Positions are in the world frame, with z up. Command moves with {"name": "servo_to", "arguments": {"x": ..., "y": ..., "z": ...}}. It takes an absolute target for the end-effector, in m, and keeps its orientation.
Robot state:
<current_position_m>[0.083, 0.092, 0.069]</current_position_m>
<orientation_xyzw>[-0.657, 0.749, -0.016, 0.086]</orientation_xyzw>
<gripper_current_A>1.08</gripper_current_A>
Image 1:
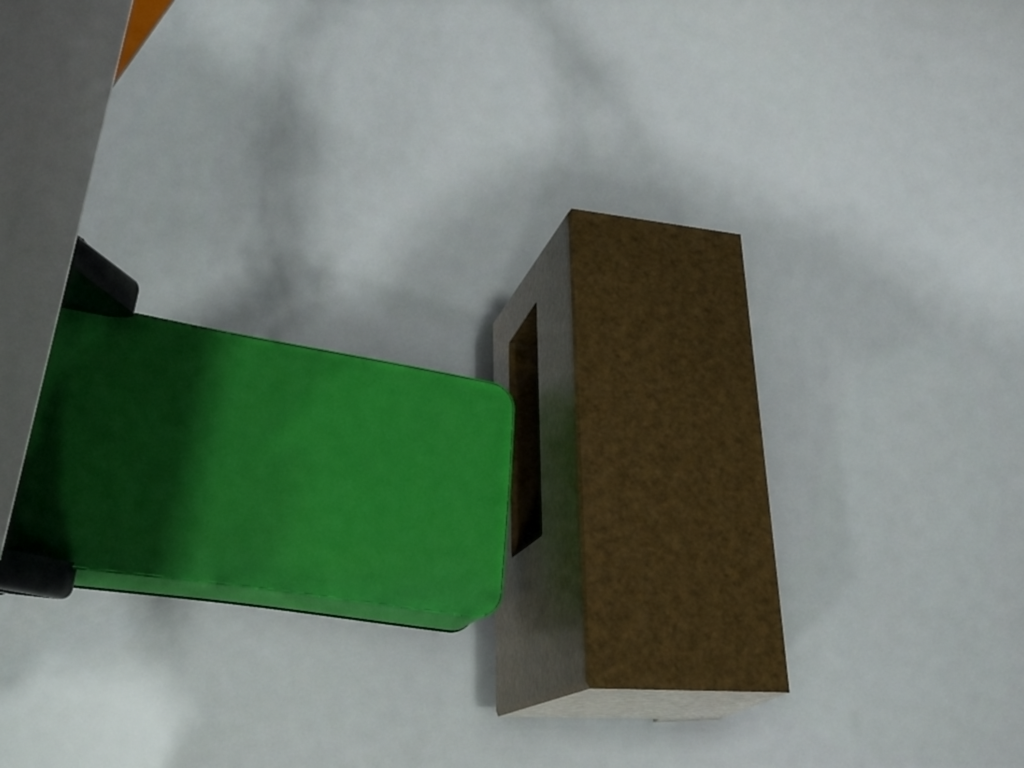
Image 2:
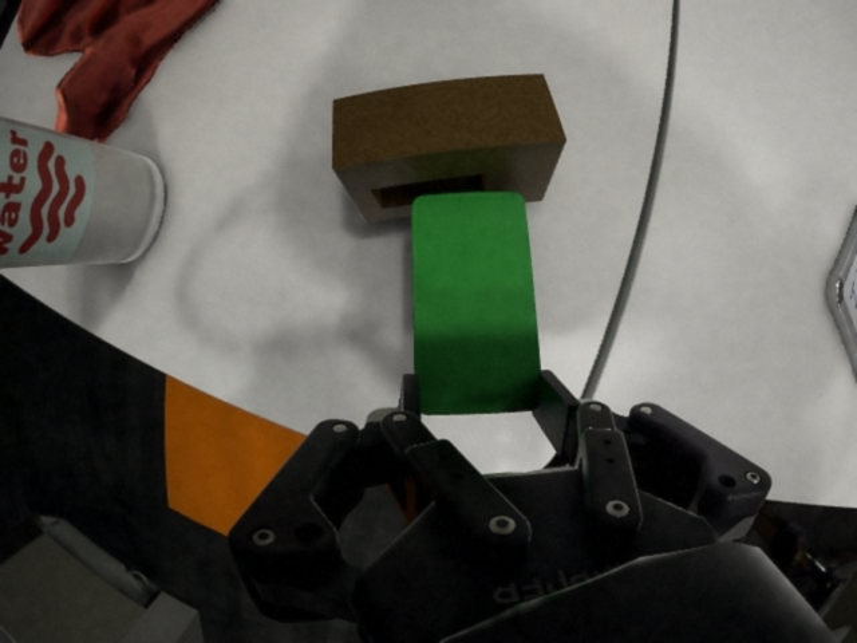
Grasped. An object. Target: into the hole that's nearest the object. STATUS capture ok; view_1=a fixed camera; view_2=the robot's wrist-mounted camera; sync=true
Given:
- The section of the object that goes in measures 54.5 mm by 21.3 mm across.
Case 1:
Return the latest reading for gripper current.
1.08 A
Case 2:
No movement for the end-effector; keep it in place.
{"name": "servo_to", "arguments": {"x": 0.083, "y": 0.092, "z": 0.069}}
